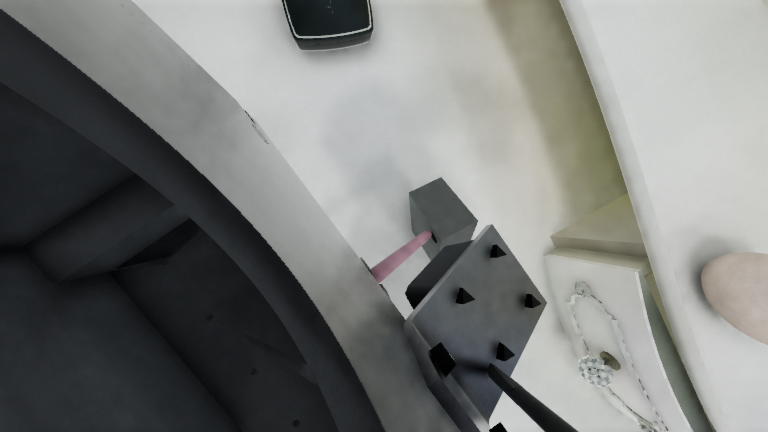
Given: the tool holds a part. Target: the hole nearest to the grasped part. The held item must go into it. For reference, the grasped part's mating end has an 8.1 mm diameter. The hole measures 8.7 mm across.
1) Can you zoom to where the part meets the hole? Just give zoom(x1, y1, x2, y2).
zoom(360, 190, 460, 290)
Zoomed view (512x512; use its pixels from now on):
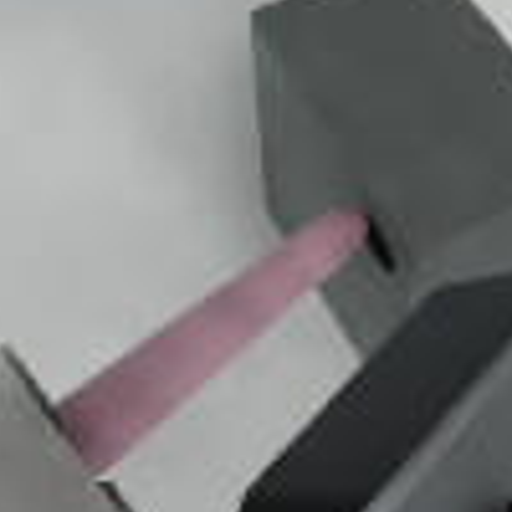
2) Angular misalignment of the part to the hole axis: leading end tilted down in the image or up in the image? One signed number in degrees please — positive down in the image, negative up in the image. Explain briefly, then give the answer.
Leading end at [360, 215]
30 mm back along its center line: [175, 361]
If it were straight, that would be at [150, 321]
The difference has a component of 47.1 px down in the image
At about 8.2 px/mm, that's 47.1 / 8.2 = 5.7 mm
Its tail end leans asin(5.7 / 30) = 11° that way, so its leading end points up in the image
Answer: -11
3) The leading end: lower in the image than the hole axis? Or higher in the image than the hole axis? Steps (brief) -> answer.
Leading end at [360, 215], hole at [376, 242]
Gap along the axis ≈ 1.2 mm
Pushed straight in, it lands at [368, 211]
Its miss has a component of 30.9 px up in the image
Scale that way ≈ 7.89 px/mm
Offset = 30.9 / 7.89 = 3.9 mm
Answer: Higher
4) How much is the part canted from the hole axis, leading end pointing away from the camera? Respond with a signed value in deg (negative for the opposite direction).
1
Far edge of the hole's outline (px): [368, 245]
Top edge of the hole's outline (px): [359, 211]
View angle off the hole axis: 75°
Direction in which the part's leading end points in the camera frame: [0.79, -0.59, 0.16]
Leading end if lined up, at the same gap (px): [368, 246]
